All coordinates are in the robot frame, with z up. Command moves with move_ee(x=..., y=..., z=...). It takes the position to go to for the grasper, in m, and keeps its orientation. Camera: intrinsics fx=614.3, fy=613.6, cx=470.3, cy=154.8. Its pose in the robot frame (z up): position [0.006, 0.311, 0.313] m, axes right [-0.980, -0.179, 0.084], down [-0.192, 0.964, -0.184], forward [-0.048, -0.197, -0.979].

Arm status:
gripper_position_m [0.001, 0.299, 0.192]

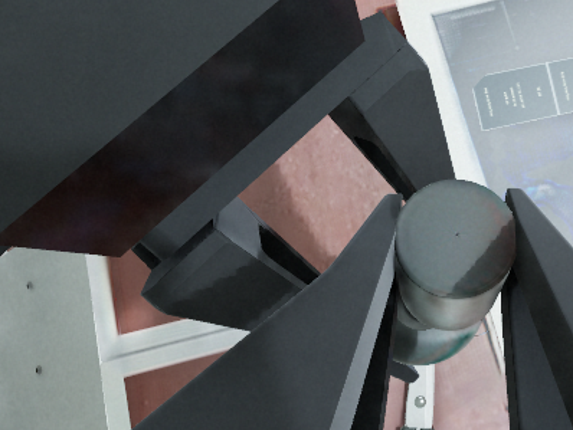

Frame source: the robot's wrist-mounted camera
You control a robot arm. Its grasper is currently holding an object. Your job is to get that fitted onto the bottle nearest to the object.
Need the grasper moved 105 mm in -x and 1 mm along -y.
move_ee(x=-0.104, y=0.298, z=0.192)
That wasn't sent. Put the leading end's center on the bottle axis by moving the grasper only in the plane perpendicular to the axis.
move_ee(x=0.005, y=0.304, z=0.192)
